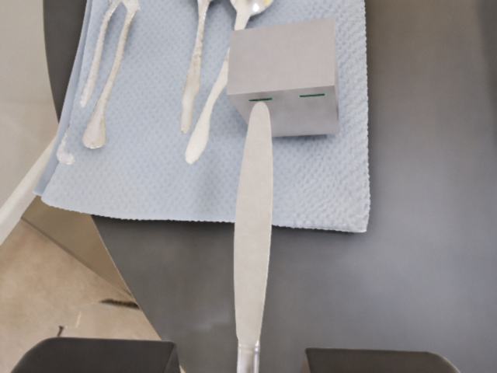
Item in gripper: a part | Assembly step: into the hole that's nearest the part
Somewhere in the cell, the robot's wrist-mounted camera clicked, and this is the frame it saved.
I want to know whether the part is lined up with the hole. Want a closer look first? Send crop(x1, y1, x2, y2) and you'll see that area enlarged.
crop(220, 60, 320, 160)
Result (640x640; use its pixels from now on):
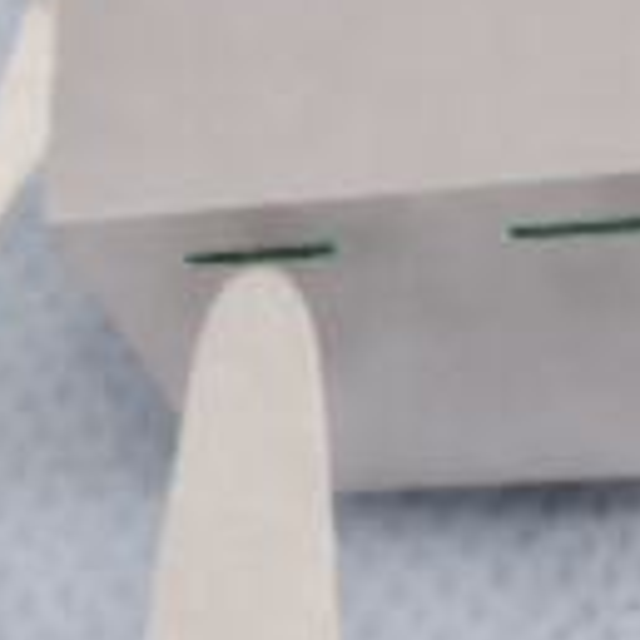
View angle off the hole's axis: 63°
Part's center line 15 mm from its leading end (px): (251, 440)
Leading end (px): (259, 267)
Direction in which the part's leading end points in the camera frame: [0.05, -0.97, 0.25]
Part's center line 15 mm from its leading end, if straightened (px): (250, 442)
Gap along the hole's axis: 4 mm

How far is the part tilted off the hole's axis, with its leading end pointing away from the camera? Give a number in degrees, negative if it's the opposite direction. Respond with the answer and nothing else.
+1
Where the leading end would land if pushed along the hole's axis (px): (261, 218)
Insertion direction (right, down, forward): [0.05, -0.97, 0.22]

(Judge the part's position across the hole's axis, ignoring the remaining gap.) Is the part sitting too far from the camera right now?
No

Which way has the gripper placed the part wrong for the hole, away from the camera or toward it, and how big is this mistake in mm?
Toward the camera, 6 mm.
